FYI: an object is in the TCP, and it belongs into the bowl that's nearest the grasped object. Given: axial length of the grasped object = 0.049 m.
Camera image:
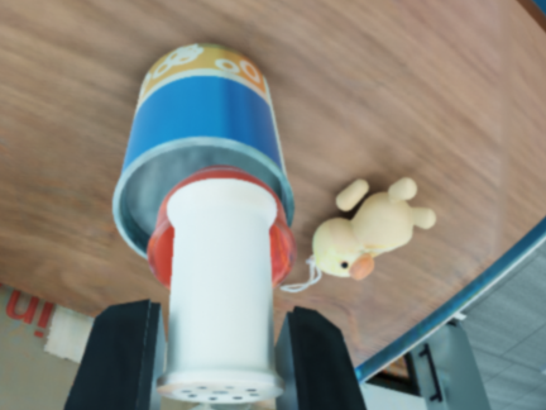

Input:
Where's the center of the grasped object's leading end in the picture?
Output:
(221, 209)
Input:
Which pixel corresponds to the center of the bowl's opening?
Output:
(222, 260)
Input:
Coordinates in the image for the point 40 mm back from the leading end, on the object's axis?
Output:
(220, 356)
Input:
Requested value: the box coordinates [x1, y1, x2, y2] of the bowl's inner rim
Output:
[154, 210, 289, 301]
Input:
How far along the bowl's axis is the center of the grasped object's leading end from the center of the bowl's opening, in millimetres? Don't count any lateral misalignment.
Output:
4.9 mm
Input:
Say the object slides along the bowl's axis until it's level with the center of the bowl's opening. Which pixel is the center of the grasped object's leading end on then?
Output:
(221, 197)
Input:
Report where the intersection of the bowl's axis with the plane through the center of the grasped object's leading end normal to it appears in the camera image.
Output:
(222, 272)
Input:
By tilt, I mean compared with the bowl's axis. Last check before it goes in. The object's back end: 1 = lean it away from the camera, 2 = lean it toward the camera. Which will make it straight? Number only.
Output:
2
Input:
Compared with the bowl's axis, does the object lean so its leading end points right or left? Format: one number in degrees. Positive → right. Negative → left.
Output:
1.4
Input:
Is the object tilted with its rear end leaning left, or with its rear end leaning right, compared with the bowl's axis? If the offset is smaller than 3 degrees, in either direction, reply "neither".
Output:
neither
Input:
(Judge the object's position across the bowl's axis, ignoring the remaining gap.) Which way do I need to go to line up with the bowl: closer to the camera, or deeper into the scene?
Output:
Deeper into the scene.
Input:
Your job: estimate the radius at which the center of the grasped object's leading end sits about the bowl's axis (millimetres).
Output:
26.2 mm
